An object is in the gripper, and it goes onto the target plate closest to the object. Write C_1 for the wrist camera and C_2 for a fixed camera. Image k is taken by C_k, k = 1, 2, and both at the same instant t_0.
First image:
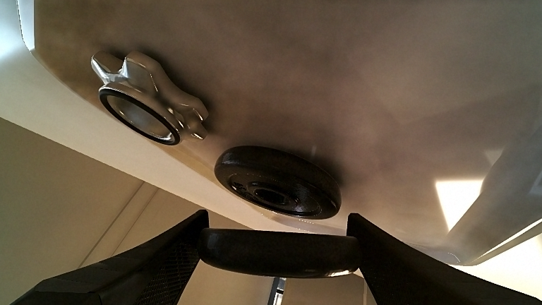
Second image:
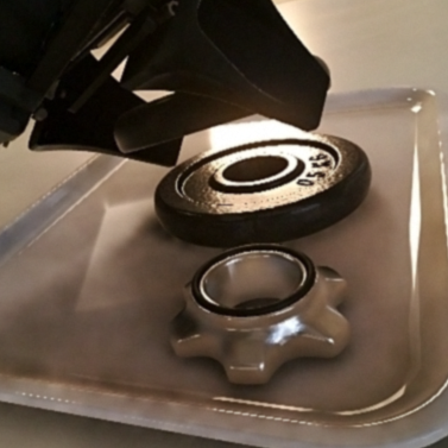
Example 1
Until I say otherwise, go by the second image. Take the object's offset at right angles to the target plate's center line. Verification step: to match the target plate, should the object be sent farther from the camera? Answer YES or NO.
NO

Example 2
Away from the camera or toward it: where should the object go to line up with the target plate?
Toward it

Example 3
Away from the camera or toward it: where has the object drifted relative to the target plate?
Away from it

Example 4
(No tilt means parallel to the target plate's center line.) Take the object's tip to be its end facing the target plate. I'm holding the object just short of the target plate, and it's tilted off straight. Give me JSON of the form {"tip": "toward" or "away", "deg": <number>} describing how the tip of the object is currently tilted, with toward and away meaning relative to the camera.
{"tip": "toward", "deg": 15.2}

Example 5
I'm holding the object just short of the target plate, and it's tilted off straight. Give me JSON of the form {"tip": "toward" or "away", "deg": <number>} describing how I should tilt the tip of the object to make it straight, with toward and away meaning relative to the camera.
{"tip": "away", "deg": 15.2}

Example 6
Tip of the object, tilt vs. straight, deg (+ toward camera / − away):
15.2°

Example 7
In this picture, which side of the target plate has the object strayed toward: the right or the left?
It has strayed toward the left.

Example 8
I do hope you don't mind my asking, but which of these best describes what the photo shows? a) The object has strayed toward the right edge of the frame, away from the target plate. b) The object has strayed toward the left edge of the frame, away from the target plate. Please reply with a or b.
b

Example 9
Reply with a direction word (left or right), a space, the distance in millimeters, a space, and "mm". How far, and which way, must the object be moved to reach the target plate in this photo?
right 10.3 mm

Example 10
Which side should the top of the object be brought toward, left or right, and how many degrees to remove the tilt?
Right, 5.3°

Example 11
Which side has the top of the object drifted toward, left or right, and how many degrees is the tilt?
Left, 5.3°
